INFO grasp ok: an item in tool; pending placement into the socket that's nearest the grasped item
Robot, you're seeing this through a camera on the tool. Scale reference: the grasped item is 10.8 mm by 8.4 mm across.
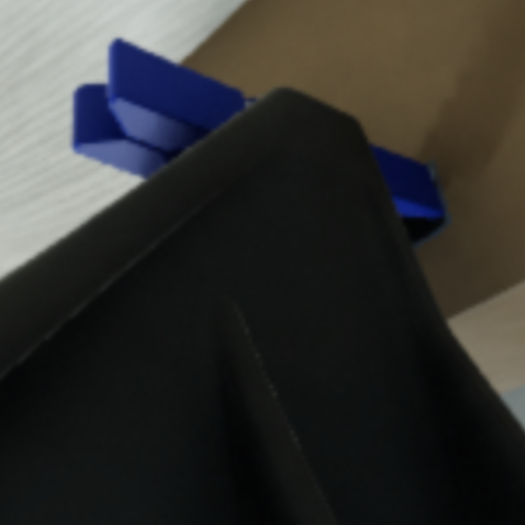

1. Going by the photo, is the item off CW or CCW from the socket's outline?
It's off 7° CCW.
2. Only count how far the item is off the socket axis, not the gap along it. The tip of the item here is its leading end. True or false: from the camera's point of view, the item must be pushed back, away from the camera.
True
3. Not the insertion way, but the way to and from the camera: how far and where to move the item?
2.2 mm farther from the camera
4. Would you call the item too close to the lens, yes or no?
Yes
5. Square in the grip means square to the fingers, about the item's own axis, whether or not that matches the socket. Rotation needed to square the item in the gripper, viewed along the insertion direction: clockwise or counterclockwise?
Clockwise
